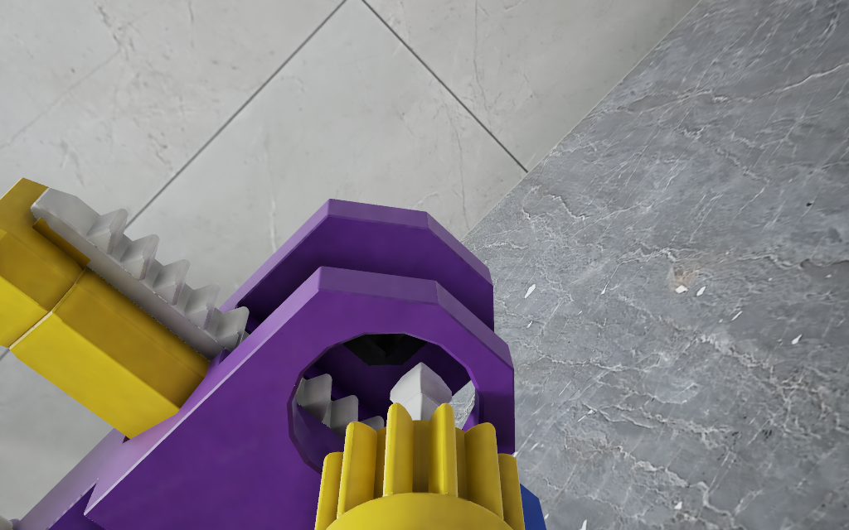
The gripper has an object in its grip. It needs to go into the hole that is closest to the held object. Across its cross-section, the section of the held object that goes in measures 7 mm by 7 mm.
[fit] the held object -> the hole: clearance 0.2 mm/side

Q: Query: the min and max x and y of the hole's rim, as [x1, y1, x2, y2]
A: [354, 301, 414, 354]
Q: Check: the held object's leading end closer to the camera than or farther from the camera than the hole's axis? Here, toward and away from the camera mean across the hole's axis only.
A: Closer
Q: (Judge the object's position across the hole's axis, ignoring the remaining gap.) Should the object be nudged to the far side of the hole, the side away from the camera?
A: Yes
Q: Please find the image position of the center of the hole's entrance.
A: [384, 328]
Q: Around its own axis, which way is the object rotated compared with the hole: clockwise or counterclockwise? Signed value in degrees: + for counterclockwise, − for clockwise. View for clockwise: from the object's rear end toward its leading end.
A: +1
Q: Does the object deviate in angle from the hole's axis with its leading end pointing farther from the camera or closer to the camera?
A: Closer
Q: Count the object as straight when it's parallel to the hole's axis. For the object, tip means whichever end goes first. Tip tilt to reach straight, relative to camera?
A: 5° away from the camera.
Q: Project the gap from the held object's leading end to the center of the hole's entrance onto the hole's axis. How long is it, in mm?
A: 19.6 mm
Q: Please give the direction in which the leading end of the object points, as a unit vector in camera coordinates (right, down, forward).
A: [0.00, -0.51, 0.86]
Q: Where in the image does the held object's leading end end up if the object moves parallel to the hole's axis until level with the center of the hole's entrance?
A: [416, 317]
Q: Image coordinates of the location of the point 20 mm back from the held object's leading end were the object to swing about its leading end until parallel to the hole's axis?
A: [428, 453]
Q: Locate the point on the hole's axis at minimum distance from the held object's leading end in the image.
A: [386, 388]
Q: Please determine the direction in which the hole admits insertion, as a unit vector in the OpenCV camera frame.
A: [-0.05, -0.43, 0.90]
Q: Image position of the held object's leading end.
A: [421, 376]
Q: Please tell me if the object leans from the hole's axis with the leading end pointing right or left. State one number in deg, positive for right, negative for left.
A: +3
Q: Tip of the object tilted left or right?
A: Right
